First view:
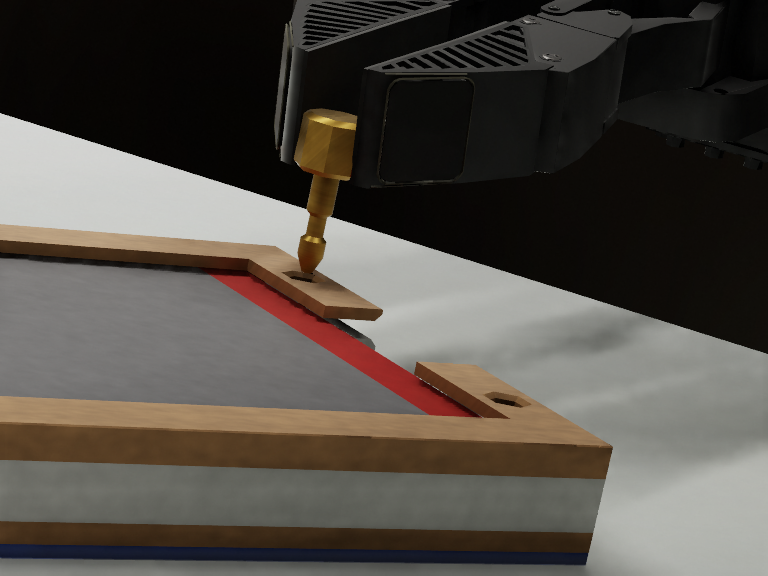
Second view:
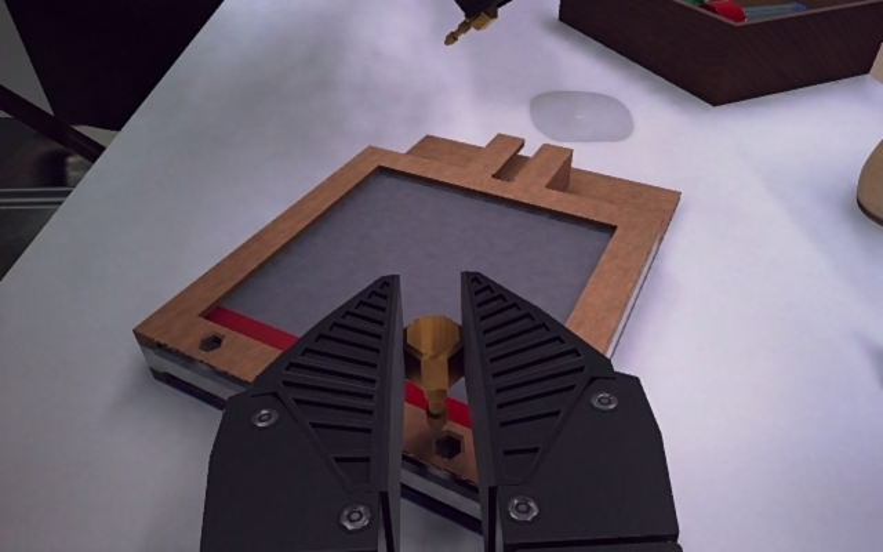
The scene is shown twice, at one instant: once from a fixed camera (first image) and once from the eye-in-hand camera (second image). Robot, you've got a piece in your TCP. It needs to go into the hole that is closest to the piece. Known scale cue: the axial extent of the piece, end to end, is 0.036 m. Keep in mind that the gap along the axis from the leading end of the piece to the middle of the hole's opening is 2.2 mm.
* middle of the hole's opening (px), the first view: (303, 276)
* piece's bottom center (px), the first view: (306, 272)
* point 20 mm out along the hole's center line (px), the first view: (320, 192)
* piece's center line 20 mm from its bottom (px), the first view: (324, 187)
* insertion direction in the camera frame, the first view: [-0.20, 0.96, 0.21]
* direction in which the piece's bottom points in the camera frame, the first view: [-0.21, 0.95, 0.22]
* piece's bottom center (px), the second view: (437, 428)
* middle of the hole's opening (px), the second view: (448, 444)
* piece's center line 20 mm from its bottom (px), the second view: (435, 379)
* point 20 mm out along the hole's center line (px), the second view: (447, 397)
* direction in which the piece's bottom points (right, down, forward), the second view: [0.03, 0.78, 0.63]
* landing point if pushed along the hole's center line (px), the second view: (437, 433)
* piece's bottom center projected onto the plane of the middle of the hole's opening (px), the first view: (304, 281)
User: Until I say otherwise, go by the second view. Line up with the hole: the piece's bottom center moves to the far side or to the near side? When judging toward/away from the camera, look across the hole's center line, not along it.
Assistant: near side
